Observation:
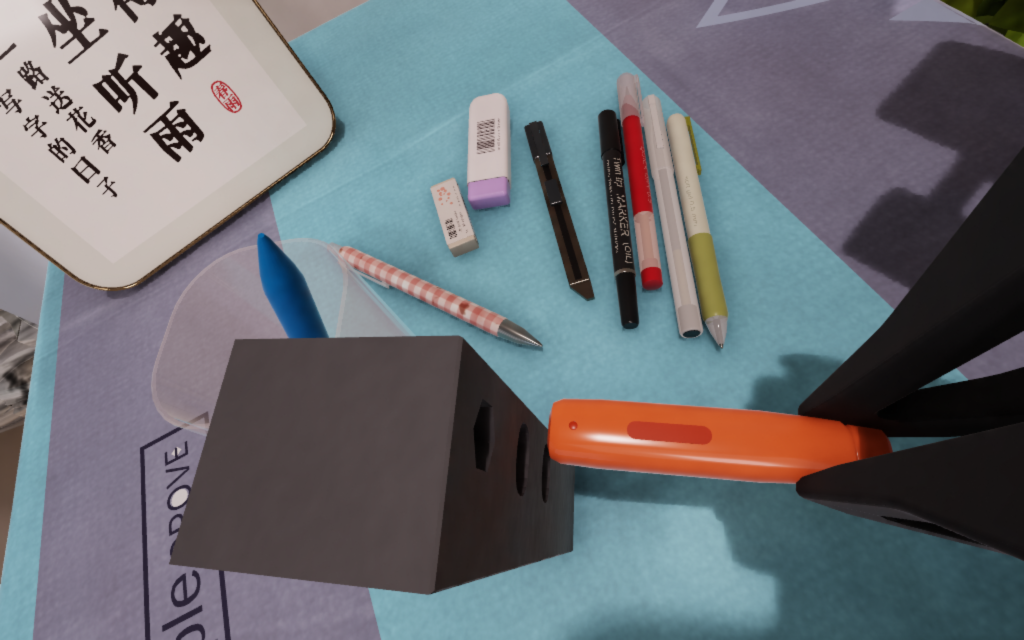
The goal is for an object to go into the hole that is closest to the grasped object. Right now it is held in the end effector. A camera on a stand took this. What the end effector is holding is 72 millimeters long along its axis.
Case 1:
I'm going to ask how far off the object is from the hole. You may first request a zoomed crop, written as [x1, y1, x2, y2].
[460, 160, 870, 570]
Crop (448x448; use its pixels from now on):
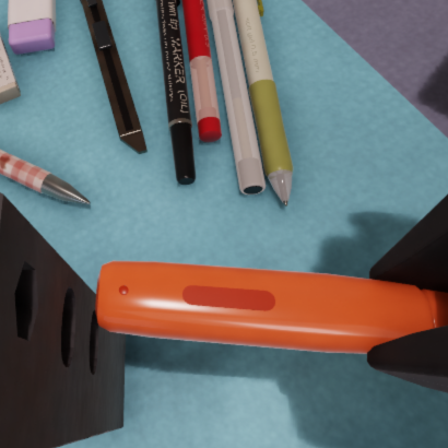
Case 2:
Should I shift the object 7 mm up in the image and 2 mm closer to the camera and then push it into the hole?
No. That move goes the wrong way. Swing the object's tail end 2.6 degrees up in the image and 3.3 degrees closer to the camera, pivoting on its leading end. Shift the object 7 mm down in the image and 2 mm closer to the camera. Then slide it straight in.
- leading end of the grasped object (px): (98, 294)
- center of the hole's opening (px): (68, 326)
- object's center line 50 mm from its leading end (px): (342, 313)
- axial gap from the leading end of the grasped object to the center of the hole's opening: 6 mm
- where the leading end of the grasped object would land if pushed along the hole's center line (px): (71, 294)
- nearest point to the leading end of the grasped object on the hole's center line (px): (96, 327)
